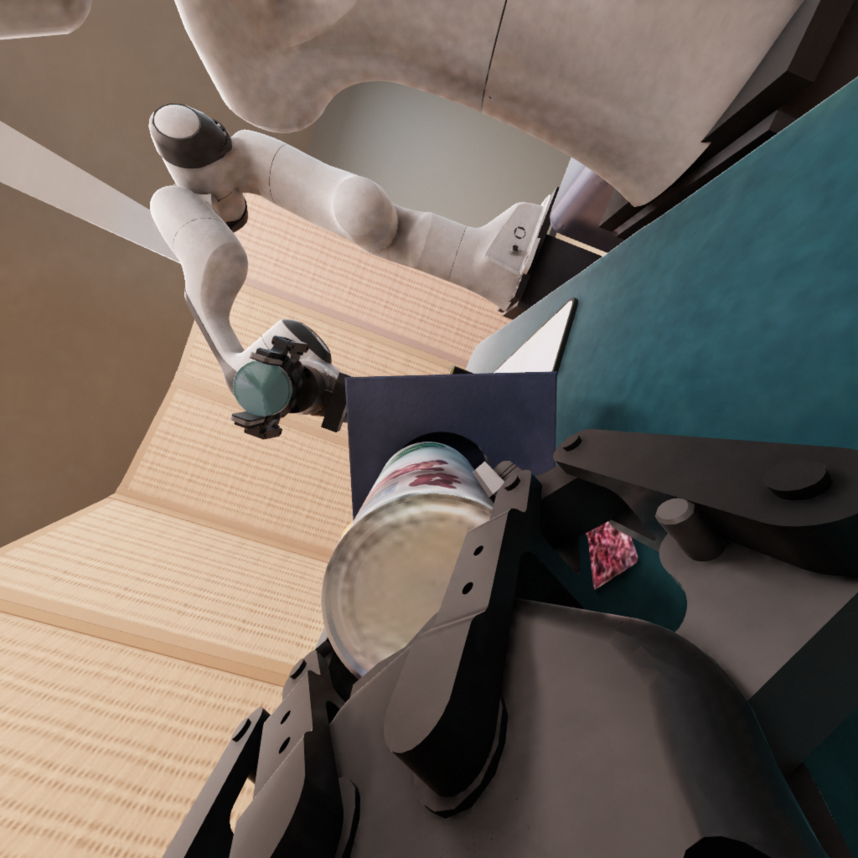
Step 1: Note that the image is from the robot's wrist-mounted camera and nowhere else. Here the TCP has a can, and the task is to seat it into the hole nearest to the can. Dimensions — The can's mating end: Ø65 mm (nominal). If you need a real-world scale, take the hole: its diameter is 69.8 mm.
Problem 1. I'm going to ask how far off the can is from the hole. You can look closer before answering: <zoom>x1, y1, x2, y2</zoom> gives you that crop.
<zoom>310, 350, 600, 640</zoom>
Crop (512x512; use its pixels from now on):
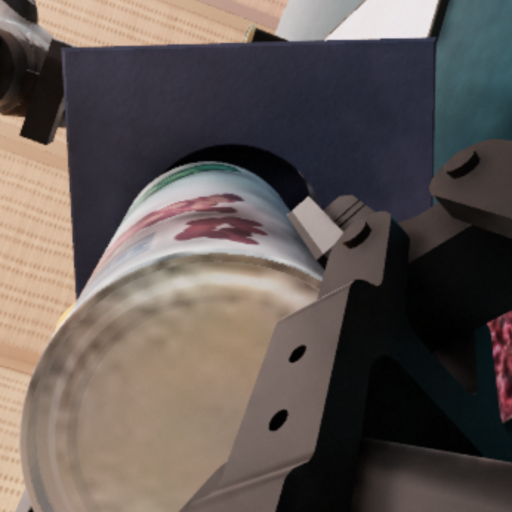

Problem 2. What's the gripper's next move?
Shift the can 9 mm right and 3 mm to the near side. Then push it straight in.

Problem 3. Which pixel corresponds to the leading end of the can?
(208,250)

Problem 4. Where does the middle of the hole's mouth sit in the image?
(231,238)

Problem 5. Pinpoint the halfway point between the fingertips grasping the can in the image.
(211,337)

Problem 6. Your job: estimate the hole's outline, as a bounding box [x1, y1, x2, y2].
[136, 144, 325, 329]

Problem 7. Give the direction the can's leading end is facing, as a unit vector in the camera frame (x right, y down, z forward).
[-0.01, -0.09, 1.00]

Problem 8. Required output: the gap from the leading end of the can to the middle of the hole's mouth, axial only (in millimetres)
2

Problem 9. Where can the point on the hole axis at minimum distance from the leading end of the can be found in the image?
(231,240)

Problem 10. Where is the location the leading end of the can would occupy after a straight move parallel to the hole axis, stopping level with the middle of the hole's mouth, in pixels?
(208,248)
